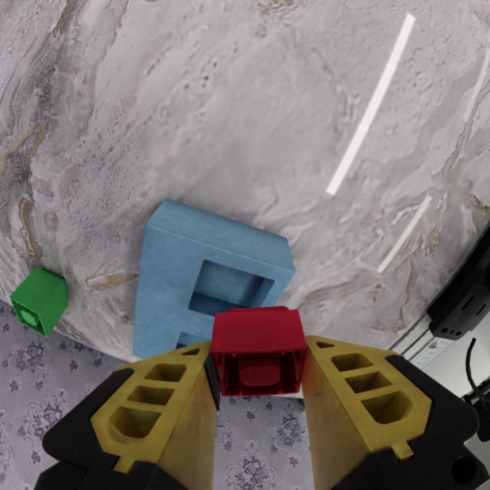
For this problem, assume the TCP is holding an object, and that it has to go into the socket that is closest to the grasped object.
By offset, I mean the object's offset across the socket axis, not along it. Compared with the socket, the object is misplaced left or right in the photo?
Right

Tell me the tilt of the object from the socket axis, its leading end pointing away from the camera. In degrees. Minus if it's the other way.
4

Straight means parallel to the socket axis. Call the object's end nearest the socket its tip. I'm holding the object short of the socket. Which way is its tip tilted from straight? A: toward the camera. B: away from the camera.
B

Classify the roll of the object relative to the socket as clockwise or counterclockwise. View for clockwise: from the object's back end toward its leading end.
Counterclockwise

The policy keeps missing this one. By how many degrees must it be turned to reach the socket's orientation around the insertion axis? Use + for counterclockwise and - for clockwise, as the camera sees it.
-24°

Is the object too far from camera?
No

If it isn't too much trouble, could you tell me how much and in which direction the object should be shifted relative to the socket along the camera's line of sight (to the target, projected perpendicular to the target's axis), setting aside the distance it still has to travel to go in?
1 mm away from the camera

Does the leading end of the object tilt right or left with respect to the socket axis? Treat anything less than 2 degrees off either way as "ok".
ok

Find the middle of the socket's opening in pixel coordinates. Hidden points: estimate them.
[228, 296]

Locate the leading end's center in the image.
[257, 329]

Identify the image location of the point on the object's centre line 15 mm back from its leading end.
[258, 356]

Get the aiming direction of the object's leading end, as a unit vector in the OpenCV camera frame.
[0.01, -0.46, 0.89]

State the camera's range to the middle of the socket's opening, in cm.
12.4 cm

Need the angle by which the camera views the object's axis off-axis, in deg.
47

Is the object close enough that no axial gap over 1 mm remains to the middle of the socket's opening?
No

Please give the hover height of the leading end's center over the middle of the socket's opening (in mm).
22

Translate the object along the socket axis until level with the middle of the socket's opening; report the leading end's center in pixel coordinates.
[256, 294]

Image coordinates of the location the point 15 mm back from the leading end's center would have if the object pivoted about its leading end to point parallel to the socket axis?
[258, 358]
